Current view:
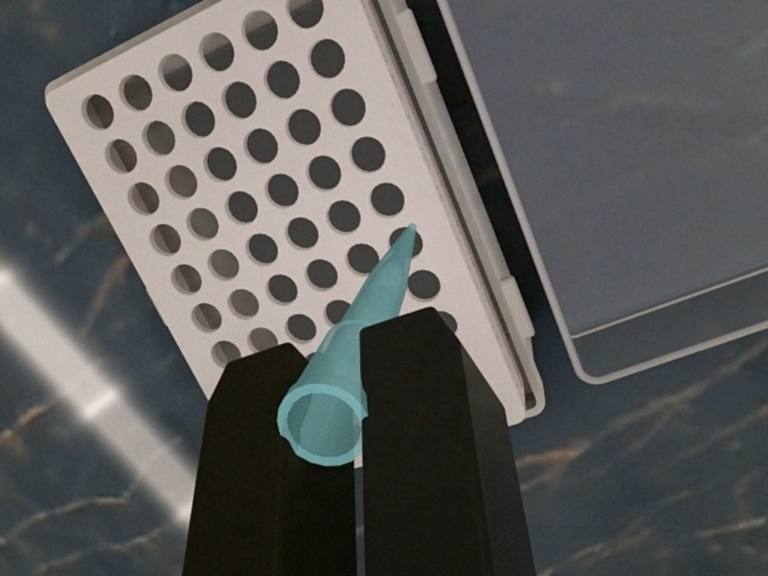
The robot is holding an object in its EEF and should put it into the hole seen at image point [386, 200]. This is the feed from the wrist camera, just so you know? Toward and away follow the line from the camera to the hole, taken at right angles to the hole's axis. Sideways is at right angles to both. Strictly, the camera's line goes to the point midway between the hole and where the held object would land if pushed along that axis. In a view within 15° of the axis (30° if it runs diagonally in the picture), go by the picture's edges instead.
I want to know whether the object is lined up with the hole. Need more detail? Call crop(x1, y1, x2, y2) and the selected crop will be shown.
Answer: crop(340, 110, 500, 270)
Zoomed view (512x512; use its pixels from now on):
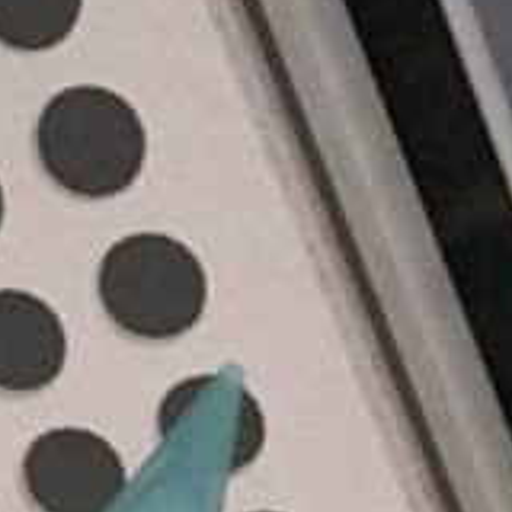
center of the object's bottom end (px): (231, 374)
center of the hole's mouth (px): (149, 289)
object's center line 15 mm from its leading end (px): (196, 451)
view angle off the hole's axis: 16°
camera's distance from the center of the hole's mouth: 14.3 cm
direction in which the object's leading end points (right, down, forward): [0.17, -0.36, 0.92]
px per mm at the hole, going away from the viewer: 14.3
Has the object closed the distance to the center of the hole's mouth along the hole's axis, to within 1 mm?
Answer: no
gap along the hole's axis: 15.2 mm
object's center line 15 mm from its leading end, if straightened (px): (198, 445)
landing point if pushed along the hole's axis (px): (259, 316)
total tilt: 1°
